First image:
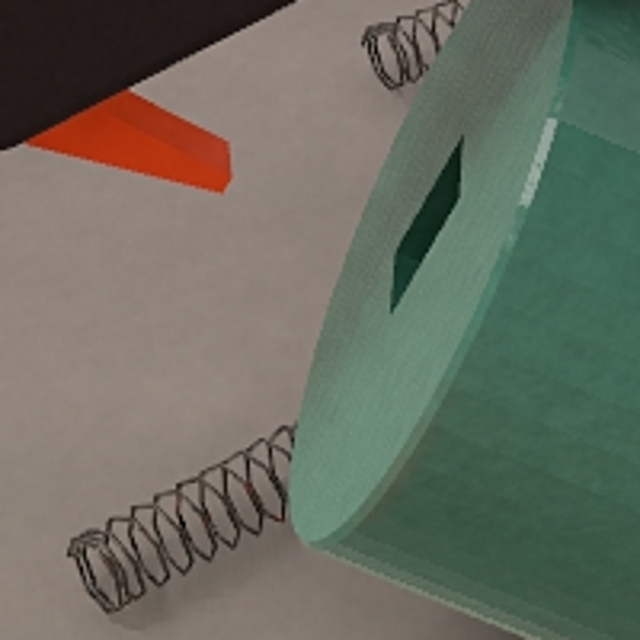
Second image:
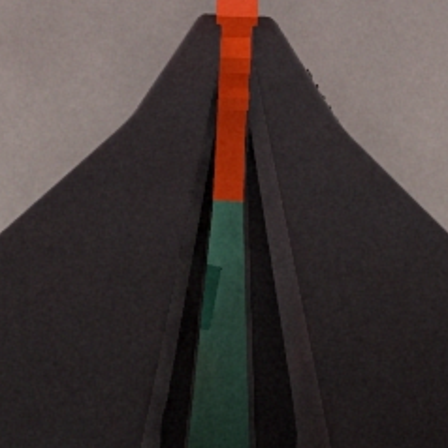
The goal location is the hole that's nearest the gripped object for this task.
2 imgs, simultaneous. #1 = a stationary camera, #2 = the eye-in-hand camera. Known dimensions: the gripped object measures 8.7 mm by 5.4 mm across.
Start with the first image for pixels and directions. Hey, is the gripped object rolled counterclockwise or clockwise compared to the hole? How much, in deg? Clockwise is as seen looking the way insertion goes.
8° counterclockwise
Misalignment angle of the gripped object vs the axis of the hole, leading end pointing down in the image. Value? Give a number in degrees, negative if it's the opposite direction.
4
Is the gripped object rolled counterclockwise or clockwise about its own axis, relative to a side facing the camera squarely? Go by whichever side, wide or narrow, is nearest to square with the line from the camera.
Clockwise
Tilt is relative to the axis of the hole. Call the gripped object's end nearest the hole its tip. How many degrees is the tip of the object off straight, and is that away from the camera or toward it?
8°, away from the camera
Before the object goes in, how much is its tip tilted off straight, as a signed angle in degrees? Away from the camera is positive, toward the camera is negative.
+8°
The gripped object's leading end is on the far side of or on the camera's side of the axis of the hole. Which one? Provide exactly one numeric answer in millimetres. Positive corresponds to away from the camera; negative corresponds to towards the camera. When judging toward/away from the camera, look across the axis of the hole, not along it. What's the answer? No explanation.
5.0
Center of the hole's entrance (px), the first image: (426, 225)
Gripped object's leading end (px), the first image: (224, 169)
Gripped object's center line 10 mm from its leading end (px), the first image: (105, 110)
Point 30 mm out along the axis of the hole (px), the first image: (42, 64)
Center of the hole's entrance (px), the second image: (188, 291)
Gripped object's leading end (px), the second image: (226, 195)
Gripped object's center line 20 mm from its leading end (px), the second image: (232, 88)
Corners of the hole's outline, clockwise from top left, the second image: (169, 255), (221, 267), (209, 331), (152, 317)
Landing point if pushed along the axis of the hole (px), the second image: (213, 273)
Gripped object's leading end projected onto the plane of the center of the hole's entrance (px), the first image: (403, 244)
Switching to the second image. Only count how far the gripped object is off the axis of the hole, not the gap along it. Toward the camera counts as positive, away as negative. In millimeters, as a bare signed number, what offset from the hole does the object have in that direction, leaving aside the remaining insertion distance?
-4.2
